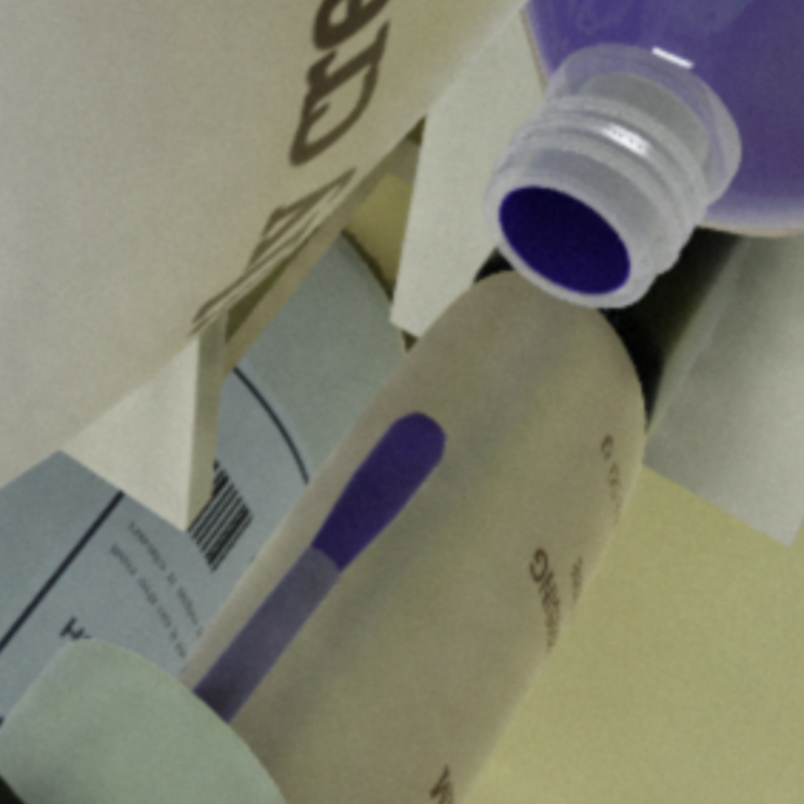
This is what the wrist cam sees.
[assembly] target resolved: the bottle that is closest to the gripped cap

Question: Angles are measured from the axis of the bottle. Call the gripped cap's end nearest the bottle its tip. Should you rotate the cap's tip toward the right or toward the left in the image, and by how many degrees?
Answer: Toward the left, 2.8°
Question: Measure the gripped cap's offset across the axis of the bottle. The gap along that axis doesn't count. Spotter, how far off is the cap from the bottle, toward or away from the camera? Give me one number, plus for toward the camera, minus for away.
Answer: -8.3 mm
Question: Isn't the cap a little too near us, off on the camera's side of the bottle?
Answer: No
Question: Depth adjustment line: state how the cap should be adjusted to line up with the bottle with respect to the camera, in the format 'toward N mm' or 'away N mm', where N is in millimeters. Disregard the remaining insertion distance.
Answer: toward 8.3 mm
